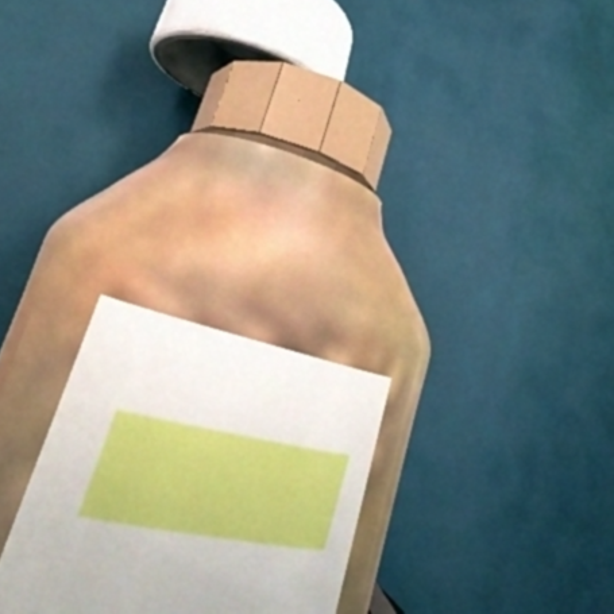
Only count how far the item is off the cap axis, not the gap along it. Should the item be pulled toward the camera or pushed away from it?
pushed

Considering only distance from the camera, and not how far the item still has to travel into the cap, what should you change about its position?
Move it farther from the camera

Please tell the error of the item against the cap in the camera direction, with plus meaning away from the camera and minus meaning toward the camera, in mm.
-8.7 mm

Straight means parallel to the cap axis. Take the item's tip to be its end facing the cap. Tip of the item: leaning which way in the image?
Right

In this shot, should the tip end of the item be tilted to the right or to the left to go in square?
It should be tilted to the left.

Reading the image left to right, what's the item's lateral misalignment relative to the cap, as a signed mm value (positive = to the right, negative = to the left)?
+12.4 mm

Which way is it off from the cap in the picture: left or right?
Right

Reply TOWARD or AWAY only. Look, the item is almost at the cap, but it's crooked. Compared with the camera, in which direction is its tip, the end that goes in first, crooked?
AWAY

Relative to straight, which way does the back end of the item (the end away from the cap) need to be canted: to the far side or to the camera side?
Far side

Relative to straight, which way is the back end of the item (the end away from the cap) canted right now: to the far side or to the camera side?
Camera side
